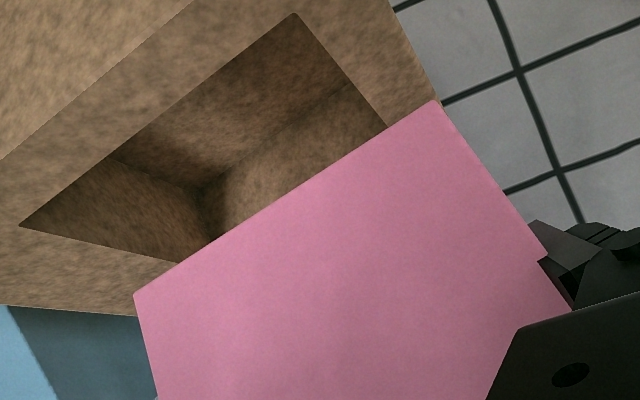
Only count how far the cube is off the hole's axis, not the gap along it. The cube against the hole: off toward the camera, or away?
away
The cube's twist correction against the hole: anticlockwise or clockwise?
The twist correction is anticlockwise.
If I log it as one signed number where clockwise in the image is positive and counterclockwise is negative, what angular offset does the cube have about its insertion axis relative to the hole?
4°
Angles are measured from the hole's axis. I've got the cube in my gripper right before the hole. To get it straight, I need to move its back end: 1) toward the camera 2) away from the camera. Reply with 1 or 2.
2
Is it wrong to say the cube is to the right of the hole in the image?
No
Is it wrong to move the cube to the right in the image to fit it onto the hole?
Yes
